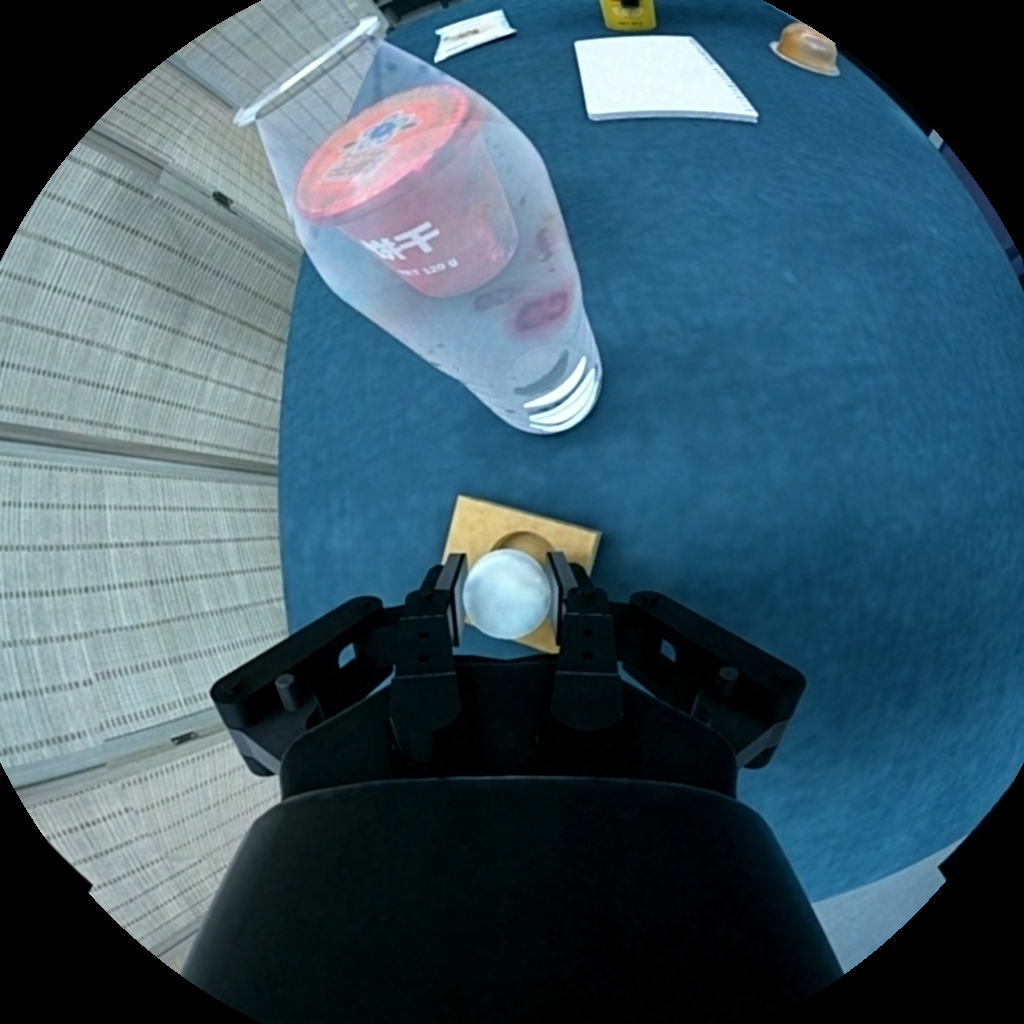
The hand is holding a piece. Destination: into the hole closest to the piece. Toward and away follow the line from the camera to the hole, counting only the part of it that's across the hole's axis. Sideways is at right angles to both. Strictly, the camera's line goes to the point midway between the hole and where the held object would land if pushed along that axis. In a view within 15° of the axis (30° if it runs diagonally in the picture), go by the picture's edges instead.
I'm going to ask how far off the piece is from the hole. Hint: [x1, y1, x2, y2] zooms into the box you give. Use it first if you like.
[400, 490, 590, 680]
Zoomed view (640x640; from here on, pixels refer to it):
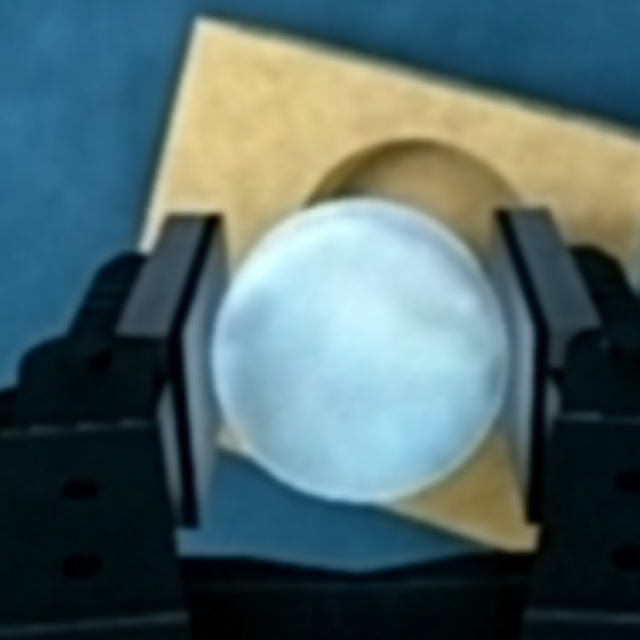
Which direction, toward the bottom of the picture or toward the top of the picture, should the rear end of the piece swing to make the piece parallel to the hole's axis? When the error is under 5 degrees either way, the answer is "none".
up
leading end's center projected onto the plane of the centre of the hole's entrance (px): (425, 301)
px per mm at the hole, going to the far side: 6.7
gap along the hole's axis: 30.2 mm
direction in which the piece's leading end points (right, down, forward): [-0.01, 0.03, 1.00]
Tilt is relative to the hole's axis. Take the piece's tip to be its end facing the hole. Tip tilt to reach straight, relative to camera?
16.2° toward the camera.
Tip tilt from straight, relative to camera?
16.2° away from the camera.
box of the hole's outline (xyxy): [290, 137, 540, 394]
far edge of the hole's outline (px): (302, 316)
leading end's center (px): (360, 333)
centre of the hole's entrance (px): (412, 267)
